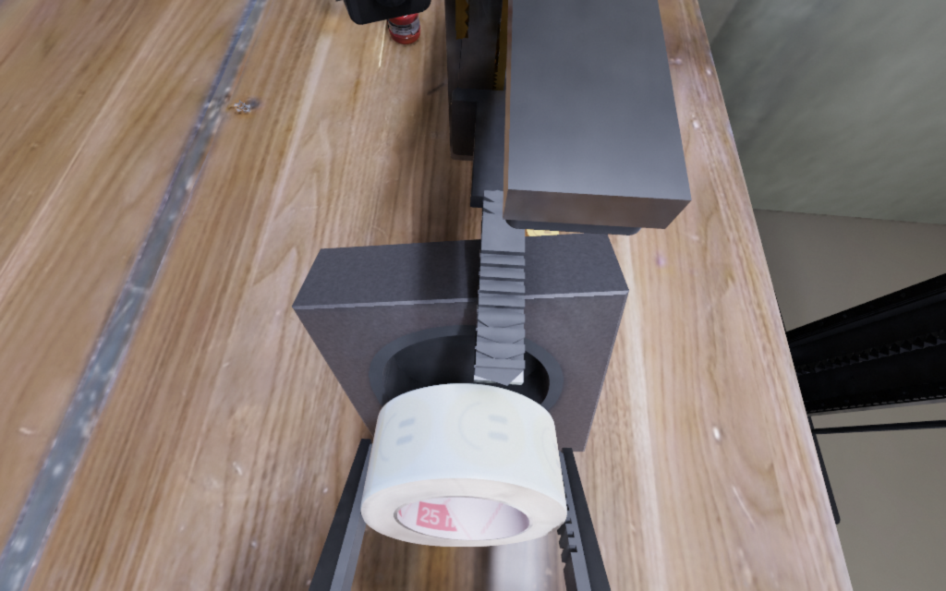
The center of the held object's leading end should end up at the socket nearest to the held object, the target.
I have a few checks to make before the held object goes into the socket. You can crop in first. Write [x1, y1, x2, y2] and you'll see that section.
[330, 290, 610, 570]
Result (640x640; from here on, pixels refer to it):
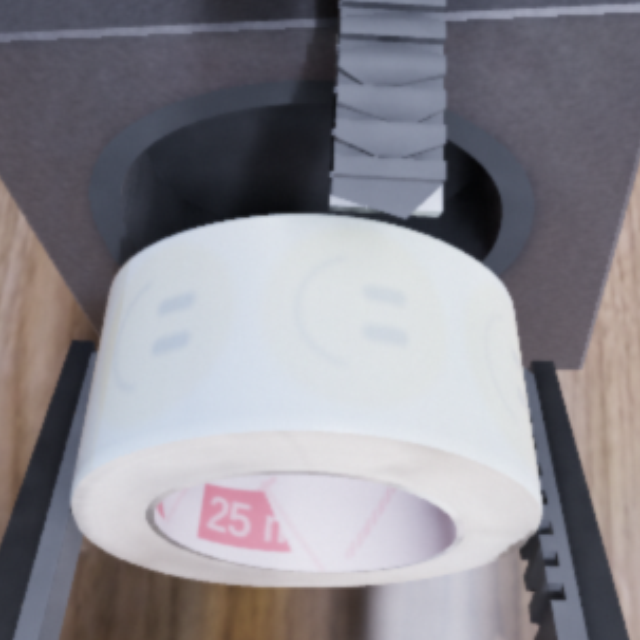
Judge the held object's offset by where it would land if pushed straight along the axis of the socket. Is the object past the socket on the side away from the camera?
Yes
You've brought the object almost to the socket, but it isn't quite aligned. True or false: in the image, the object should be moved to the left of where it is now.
True
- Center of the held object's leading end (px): (307, 322)
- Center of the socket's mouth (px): (307, 225)
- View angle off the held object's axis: 64 degrees
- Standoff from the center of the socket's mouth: 16 mm
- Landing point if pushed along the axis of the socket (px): (311, 235)
